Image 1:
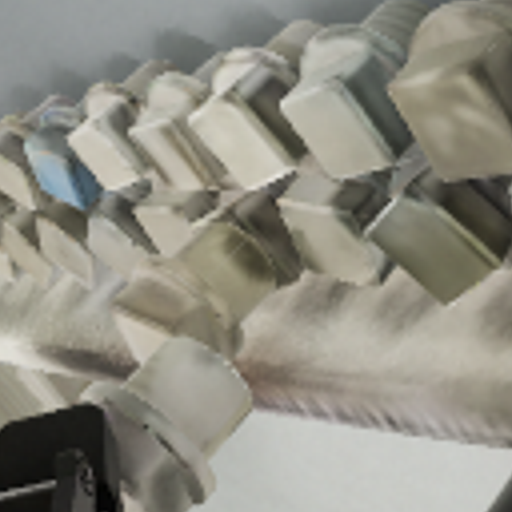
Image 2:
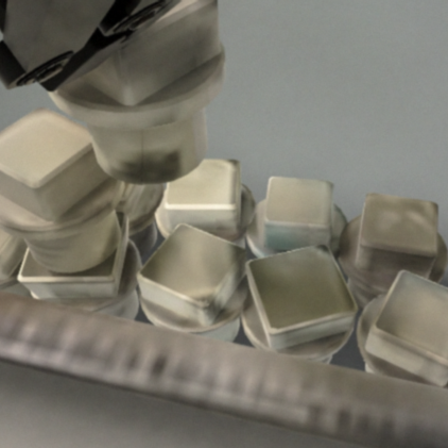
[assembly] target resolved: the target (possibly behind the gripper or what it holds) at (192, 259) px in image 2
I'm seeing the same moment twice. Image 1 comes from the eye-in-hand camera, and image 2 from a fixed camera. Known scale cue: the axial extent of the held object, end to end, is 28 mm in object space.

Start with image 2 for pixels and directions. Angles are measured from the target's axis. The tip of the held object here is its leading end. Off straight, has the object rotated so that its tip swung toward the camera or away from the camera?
Away from the camera
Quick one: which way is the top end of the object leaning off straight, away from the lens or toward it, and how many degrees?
Toward the lens, 2°
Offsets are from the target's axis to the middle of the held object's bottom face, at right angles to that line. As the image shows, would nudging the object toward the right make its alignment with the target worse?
No
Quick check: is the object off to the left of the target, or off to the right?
It's off to the left.
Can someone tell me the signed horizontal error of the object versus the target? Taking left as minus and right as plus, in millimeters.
-4 mm
